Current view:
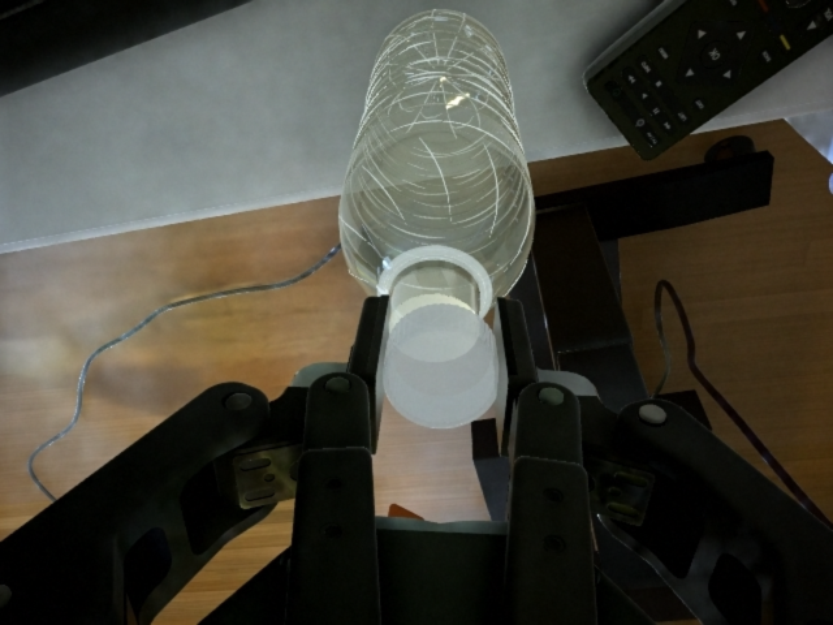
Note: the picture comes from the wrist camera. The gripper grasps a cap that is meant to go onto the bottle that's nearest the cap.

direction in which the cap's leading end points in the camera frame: [0.04, -0.42, 0.91]
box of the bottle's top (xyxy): [388, 293, 479, 362]

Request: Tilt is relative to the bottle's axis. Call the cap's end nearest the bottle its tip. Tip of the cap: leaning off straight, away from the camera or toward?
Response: Away

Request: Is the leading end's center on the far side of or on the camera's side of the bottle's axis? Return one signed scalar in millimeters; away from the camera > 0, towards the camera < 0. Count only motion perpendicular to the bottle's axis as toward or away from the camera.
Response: 4.2

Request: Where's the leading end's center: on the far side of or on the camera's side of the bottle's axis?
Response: far side
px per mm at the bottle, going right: 3.8
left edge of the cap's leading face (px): [385, 353]
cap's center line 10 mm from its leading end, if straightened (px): [441, 382]
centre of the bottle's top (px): [433, 329]
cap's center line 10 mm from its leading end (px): [441, 373]
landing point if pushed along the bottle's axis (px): [441, 341]
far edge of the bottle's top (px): [433, 362]
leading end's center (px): [441, 354]
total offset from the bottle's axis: 4.7 mm
